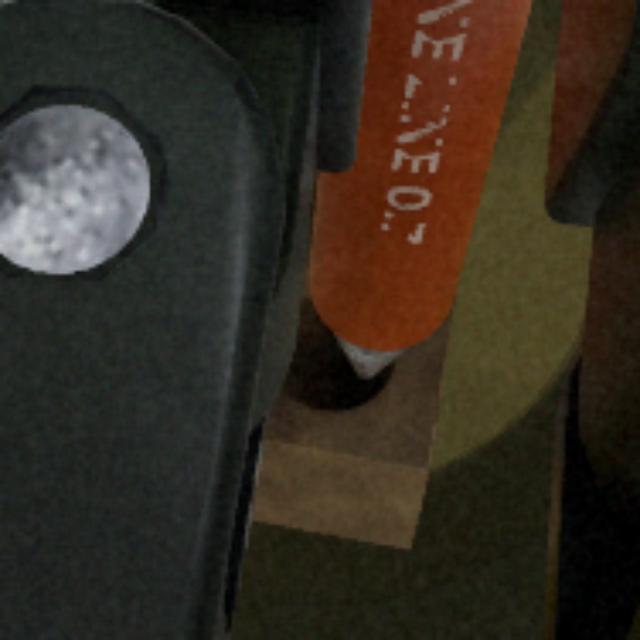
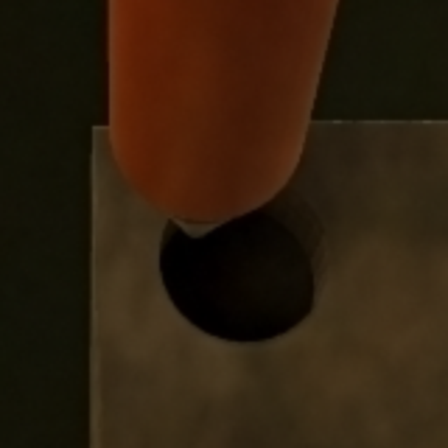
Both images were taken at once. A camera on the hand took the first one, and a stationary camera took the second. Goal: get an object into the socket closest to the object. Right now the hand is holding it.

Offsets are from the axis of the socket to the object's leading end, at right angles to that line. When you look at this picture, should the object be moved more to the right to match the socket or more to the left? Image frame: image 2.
right

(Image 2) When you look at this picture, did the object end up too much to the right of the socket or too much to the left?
left

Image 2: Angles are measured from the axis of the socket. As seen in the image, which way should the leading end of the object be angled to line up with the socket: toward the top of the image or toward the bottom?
top

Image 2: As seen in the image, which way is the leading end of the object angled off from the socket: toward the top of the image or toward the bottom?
bottom

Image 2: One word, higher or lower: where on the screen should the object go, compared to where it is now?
lower

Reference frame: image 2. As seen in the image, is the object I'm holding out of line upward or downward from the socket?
upward

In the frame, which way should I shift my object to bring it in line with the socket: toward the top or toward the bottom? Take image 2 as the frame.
bottom
